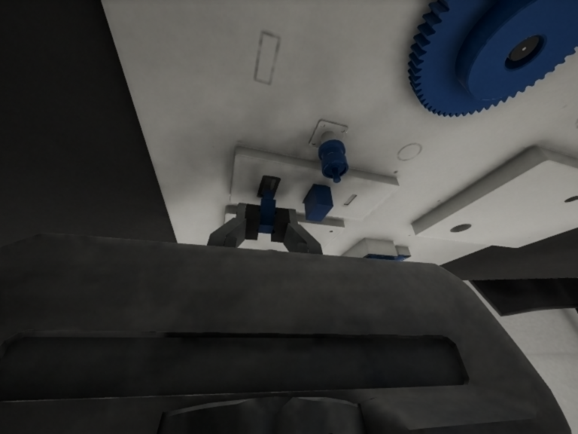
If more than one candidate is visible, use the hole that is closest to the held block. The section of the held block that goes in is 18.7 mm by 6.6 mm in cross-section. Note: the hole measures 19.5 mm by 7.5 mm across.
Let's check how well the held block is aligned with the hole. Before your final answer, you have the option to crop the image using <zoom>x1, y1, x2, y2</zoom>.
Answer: <zoom>200, 160, 300, 260</zoom>
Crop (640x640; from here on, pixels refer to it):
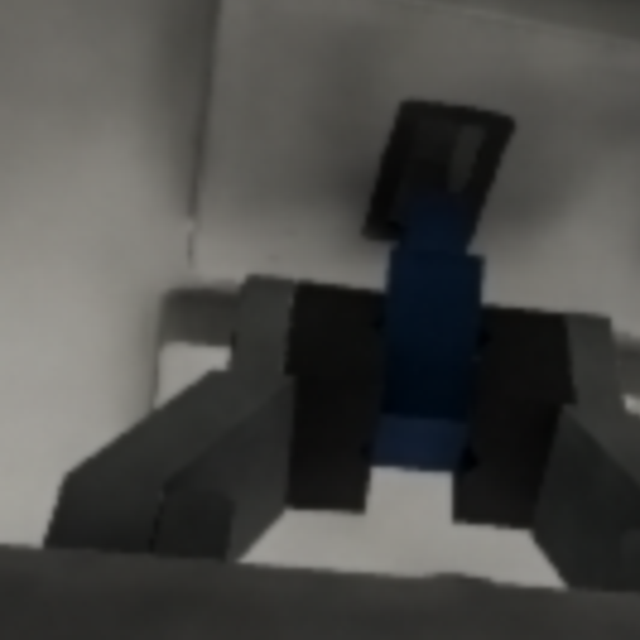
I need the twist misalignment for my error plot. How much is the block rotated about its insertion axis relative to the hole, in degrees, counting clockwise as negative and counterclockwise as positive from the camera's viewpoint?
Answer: 5.4°
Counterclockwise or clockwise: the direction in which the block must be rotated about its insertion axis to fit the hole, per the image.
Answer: clockwise
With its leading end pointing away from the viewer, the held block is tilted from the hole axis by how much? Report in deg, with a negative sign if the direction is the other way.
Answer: 4.7
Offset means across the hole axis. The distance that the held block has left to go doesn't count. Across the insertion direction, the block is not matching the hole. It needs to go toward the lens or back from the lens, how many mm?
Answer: Toward the lens, 7.1 mm.
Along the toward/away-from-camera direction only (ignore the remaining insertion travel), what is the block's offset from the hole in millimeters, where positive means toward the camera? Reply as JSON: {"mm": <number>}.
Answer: {"mm": -7.1}
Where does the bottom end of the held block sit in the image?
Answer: (429, 246)
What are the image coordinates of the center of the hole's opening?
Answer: (435, 180)
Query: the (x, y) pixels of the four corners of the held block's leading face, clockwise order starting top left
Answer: (408, 186), (469, 193), (447, 301), (391, 295)
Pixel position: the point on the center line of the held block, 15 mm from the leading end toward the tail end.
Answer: (423, 353)
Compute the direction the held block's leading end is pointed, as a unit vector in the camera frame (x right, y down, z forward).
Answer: [-0.02, -0.81, 0.59]
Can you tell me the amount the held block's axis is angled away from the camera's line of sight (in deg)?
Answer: 49.0°
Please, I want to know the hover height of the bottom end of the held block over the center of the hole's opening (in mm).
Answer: 3.8 mm
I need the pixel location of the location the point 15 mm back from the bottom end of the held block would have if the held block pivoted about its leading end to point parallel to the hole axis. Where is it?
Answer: (426, 360)
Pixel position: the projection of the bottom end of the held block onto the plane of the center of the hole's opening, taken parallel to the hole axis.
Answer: (429, 219)
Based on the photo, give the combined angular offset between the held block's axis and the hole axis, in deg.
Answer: 4.9°
